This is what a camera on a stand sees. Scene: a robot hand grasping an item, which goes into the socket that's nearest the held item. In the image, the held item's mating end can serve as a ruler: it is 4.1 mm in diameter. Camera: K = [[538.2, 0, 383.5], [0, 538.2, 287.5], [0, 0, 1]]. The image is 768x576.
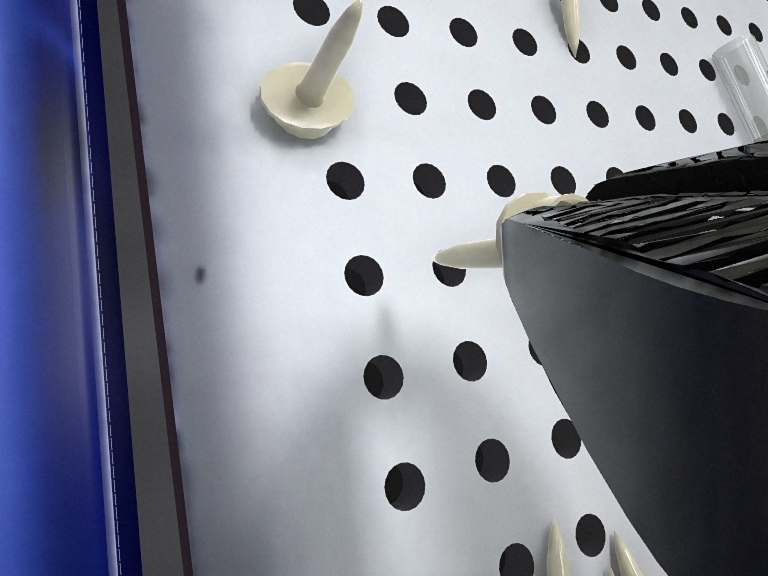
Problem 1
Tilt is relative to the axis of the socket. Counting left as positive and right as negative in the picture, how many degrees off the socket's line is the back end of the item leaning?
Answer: -8°
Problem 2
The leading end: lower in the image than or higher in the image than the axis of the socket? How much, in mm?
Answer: lower, 0.2 mm
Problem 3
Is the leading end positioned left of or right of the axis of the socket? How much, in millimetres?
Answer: right, 7.7 mm
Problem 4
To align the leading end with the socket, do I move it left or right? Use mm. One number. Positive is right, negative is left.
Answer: -7.7
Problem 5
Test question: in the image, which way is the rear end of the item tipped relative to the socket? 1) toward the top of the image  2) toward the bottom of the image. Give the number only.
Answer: 2
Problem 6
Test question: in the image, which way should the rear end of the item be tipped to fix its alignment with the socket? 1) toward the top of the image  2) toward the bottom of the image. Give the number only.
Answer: 1
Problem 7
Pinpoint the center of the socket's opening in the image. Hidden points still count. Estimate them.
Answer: (364, 275)
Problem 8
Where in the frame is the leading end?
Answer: (428, 258)
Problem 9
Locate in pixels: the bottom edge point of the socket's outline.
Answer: (364, 296)
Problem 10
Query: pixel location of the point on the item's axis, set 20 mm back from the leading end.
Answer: (493, 253)
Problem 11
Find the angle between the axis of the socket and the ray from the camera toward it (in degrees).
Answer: 29°
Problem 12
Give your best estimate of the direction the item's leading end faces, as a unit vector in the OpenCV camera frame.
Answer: [-0.53, 0.00, 0.85]
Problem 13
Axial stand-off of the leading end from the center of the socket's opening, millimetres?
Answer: 17.3 mm
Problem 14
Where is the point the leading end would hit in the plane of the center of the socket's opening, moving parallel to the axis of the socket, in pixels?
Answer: (393, 280)
